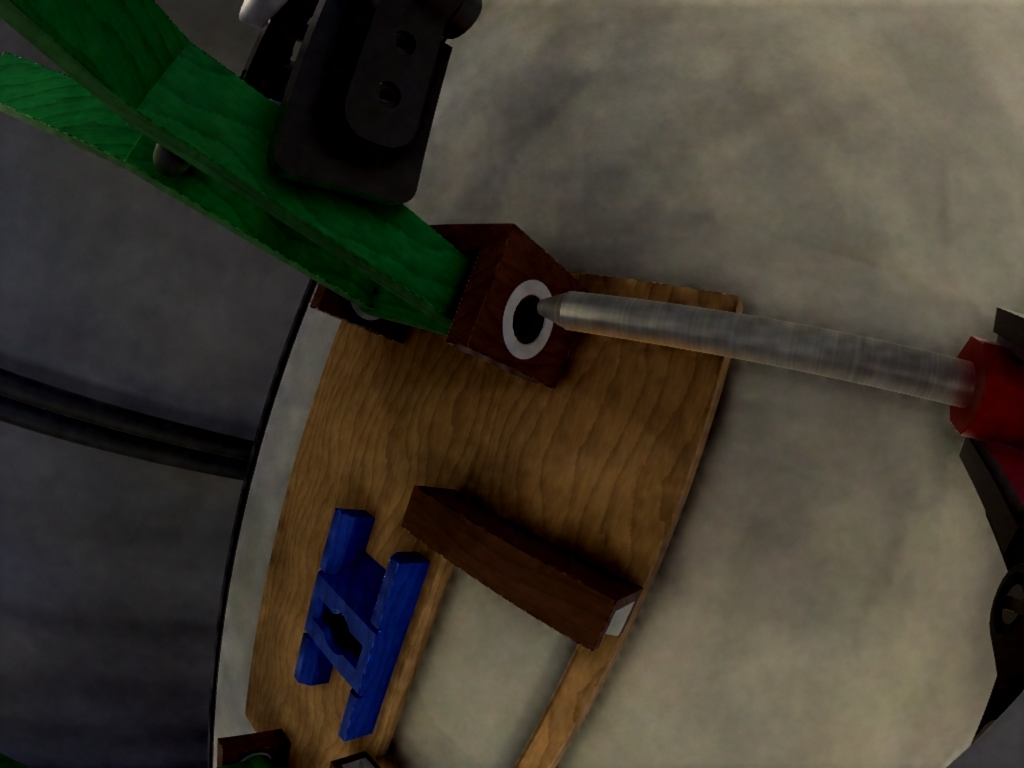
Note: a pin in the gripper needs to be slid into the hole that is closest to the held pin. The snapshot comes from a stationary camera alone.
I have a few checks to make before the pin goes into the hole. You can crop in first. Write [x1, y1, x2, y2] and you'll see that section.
[480, 200, 750, 470]
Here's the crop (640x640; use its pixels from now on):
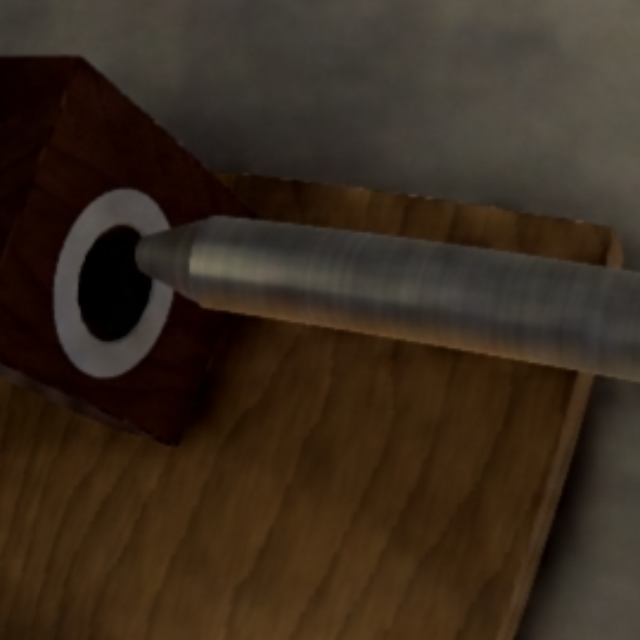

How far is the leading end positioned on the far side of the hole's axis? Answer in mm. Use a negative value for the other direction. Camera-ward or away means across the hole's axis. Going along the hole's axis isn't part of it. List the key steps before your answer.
Leading end at (142, 253), hole at (116, 283)
Gap along the axis ≈ 7.8 mm
Pushed straight in, it lands at (83, 244)
Its miss has a component of 39.2 px toward the camera
Scale that way ≈ 5.85 px/mm
Offset = 39.2 / 5.85 = 6.7 mm
Final answer: -6.7

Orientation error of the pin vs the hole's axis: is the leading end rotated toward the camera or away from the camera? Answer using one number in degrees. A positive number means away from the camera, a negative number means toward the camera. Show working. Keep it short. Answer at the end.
If it were straight, the pin would be seen about 53° from end-on
It's seen about 60° from end-on
Its back end leans 60 - 53 = 7° away from the camera, so its leading end points toward the camera
Final answer: -7

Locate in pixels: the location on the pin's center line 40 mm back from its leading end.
(543, 310)

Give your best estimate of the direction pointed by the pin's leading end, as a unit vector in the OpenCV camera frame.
[-0.83, -0.19, 0.53]

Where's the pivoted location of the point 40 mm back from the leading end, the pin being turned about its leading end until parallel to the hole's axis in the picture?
(530, 324)
